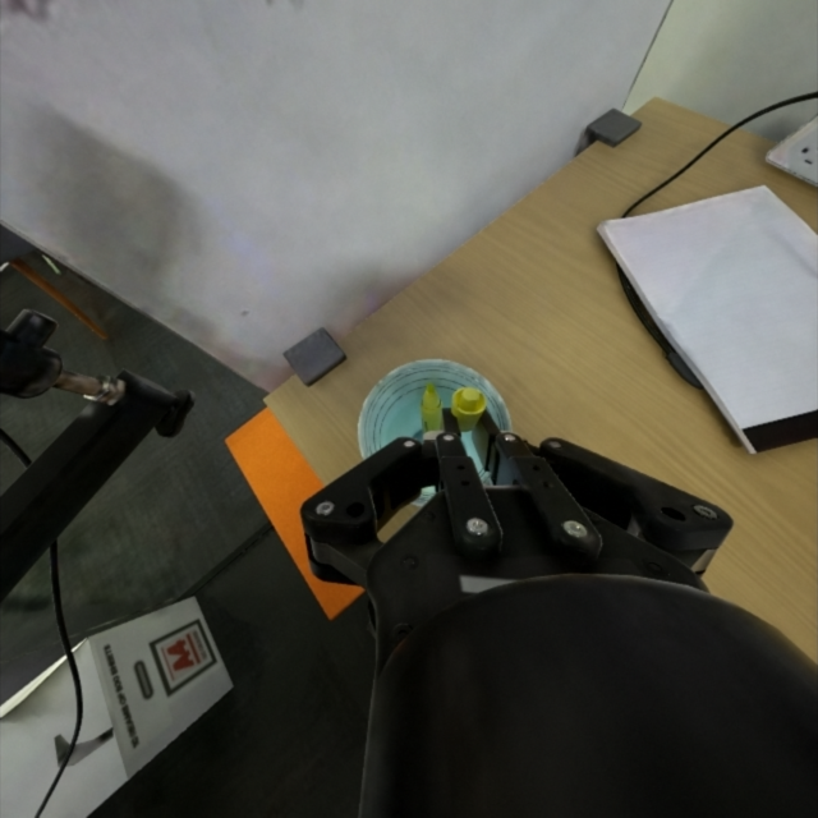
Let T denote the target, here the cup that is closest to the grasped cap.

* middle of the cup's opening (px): (432, 426)
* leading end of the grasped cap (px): (463, 421)
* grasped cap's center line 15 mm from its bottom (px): (467, 407)
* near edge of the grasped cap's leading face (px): (462, 432)
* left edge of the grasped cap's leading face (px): (451, 420)
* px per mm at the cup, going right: 1.6
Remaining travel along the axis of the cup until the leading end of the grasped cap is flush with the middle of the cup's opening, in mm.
Unclear from nearly end-on: about 0 to 9 mm. A look from the side would help.
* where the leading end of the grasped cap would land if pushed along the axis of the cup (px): (462, 423)
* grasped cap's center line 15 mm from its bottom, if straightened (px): (465, 414)
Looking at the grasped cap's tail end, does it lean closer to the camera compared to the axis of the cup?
no
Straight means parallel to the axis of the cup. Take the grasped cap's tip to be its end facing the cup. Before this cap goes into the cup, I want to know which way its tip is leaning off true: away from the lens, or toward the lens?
Toward the lens
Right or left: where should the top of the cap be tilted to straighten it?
left
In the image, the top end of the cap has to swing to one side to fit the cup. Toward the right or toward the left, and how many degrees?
Toward the left, 3°
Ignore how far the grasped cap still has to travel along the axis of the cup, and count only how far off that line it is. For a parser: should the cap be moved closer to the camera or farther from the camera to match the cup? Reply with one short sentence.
It should be moved closer to the camera.
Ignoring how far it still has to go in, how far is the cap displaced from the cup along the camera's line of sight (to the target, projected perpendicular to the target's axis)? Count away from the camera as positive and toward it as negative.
+5 mm
